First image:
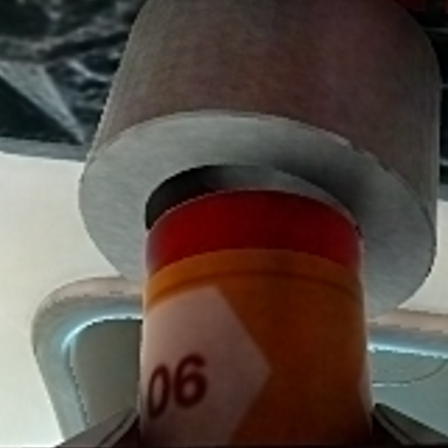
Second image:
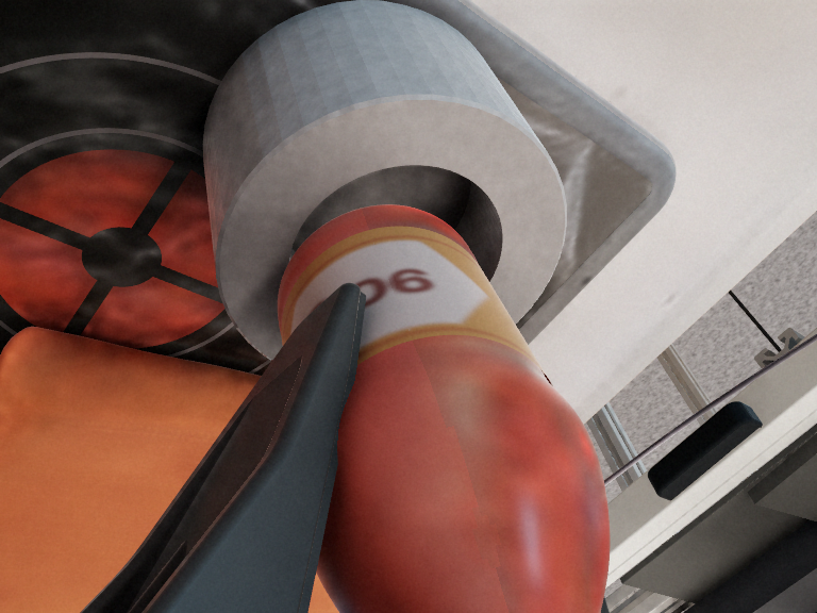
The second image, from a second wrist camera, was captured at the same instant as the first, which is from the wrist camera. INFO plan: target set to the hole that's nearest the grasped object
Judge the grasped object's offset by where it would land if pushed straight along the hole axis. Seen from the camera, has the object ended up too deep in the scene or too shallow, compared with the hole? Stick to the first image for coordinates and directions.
Too shallow
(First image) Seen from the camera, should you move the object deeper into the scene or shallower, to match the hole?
Deeper
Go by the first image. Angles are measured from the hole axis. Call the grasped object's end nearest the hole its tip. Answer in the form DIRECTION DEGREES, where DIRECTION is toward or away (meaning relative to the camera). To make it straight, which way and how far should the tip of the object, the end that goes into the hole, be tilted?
away 7.4
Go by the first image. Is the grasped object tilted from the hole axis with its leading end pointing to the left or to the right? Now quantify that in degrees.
10.3° left
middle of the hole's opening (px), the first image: (252, 235)
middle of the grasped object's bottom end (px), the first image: (252, 234)
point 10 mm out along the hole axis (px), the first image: (242, 287)
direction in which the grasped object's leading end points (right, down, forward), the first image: [0.00, -0.76, 0.65]
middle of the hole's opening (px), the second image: (398, 260)
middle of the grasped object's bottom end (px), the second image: (379, 295)
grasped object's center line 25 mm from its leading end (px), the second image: (407, 375)
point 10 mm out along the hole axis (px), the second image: (412, 298)
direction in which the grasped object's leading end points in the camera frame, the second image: [-0.19, -0.47, 0.86]
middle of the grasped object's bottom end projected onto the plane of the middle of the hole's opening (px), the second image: (374, 281)
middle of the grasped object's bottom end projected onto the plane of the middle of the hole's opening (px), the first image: (256, 215)
